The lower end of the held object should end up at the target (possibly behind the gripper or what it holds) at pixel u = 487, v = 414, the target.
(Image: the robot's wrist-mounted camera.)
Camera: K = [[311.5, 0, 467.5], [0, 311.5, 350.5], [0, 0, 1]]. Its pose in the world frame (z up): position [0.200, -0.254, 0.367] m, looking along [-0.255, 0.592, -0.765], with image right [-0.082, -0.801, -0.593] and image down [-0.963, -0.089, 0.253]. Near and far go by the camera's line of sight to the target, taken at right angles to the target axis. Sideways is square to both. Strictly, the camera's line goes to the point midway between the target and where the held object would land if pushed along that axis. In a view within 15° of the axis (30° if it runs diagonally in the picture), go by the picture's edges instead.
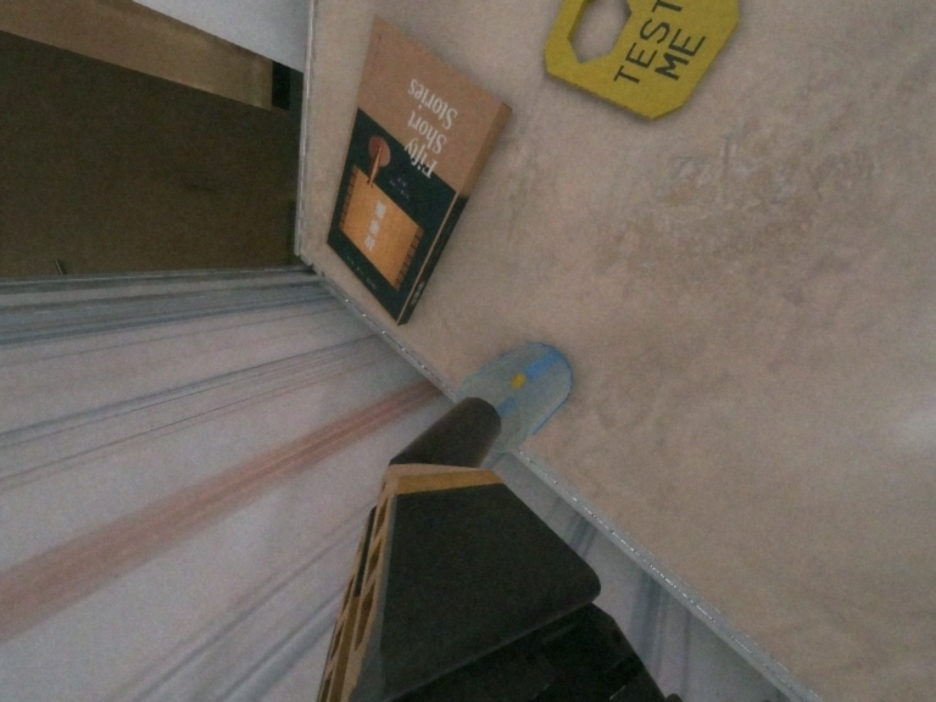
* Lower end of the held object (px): [476, 422]
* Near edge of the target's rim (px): [512, 396]
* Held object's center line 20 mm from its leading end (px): [463, 437]
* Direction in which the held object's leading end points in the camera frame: [0.37, -0.20, 0.91]
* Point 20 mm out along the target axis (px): [468, 429]
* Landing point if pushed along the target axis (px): [481, 418]
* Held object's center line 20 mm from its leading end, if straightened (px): [455, 437]

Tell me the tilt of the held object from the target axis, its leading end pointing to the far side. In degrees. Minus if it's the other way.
14

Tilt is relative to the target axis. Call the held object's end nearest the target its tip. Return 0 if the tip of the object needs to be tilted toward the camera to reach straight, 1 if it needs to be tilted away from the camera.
0

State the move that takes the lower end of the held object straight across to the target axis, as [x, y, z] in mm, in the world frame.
[4.2, -5.4, 0.0]

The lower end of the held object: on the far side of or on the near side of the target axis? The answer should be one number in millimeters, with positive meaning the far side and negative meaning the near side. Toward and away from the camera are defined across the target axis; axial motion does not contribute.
6.8

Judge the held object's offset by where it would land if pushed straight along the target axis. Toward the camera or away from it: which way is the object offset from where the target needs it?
Away

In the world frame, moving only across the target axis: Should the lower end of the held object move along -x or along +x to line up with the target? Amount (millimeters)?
4.2 mm +x

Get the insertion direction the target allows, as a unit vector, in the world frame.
[0.00, 0.00, -1.00]

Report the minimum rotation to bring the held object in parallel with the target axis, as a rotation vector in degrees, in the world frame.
[-15, -4, 0]
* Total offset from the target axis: 6.9 mm
